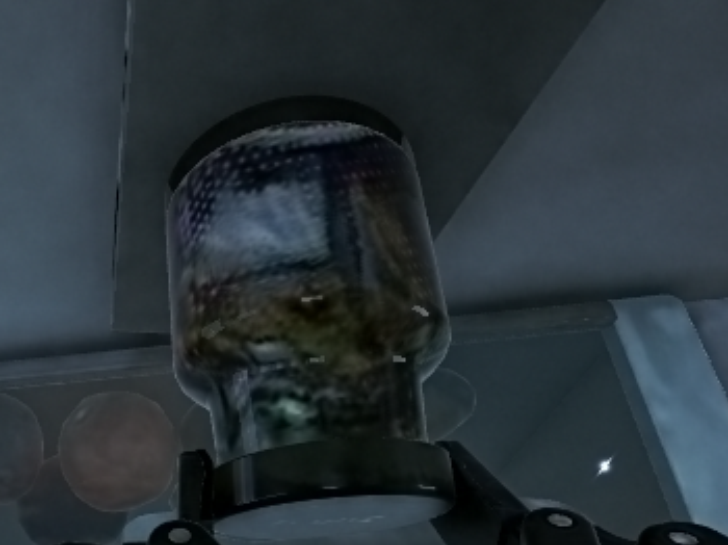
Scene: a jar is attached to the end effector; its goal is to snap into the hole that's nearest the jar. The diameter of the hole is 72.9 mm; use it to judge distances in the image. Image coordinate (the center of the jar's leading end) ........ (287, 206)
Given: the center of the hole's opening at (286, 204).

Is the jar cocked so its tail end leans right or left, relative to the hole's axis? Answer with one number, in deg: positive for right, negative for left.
0
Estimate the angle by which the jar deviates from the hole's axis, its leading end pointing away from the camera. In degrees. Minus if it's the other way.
-7
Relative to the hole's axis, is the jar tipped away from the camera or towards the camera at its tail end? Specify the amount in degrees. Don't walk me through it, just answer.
away, 7°
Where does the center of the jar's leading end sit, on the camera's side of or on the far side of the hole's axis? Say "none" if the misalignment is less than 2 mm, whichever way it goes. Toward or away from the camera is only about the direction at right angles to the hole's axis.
camera's side
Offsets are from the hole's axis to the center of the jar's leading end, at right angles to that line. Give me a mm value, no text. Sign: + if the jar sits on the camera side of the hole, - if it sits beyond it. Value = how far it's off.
5.2
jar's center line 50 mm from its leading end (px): (308, 366)
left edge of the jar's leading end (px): (173, 228)
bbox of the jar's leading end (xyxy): [170, 115, 410, 270]
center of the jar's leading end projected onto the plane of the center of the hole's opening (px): (285, 191)
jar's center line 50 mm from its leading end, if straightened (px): (306, 356)
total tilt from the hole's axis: 7°
